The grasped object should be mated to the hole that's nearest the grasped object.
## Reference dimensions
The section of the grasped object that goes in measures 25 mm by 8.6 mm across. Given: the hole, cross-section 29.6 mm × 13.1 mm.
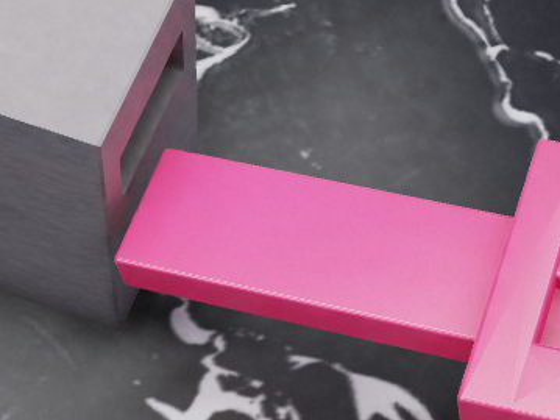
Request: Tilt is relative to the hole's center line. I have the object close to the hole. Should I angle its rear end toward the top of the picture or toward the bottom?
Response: Bottom
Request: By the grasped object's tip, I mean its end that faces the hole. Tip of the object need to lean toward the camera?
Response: Yes
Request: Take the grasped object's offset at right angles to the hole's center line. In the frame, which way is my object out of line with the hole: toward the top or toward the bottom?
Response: bottom
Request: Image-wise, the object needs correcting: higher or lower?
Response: Higher
